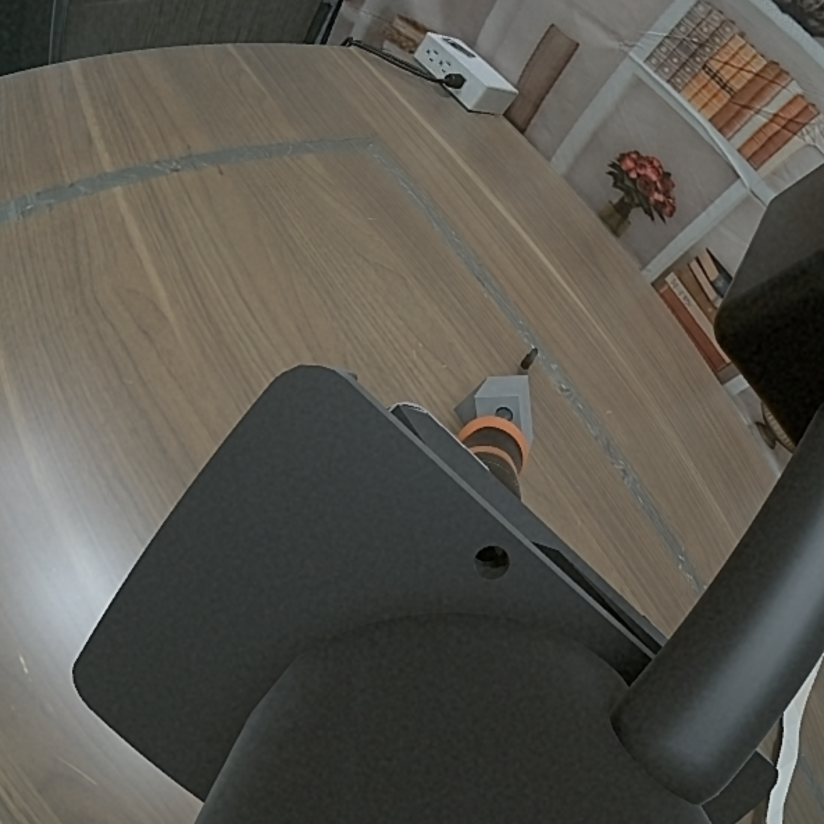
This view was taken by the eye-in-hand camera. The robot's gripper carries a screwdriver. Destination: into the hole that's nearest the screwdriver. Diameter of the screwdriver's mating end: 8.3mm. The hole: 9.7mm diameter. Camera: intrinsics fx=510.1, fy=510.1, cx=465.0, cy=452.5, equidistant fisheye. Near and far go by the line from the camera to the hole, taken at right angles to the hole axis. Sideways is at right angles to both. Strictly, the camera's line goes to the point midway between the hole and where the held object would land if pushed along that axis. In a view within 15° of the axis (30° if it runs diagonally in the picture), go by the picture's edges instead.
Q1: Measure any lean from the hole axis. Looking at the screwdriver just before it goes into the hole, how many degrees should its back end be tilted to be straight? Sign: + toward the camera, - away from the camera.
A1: -5°
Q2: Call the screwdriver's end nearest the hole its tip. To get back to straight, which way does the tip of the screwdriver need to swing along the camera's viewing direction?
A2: Toward the camera
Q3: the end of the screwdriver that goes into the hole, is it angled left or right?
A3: left
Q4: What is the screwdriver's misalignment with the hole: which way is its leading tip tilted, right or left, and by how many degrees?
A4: Left, 2 degrees
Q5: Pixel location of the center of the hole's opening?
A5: (503, 415)
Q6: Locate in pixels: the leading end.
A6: (503, 416)
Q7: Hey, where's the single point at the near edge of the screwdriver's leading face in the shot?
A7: (507, 409)
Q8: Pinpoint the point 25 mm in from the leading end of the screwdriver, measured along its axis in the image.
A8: (498, 431)
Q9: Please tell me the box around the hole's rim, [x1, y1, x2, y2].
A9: [495, 407, 512, 423]
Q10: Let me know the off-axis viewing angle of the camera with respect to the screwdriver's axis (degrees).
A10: 19
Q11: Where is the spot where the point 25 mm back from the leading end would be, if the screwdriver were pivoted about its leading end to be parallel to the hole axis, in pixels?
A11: (494, 435)
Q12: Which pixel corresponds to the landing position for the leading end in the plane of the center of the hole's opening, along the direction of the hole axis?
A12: (504, 415)
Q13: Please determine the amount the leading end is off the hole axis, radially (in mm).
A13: 0
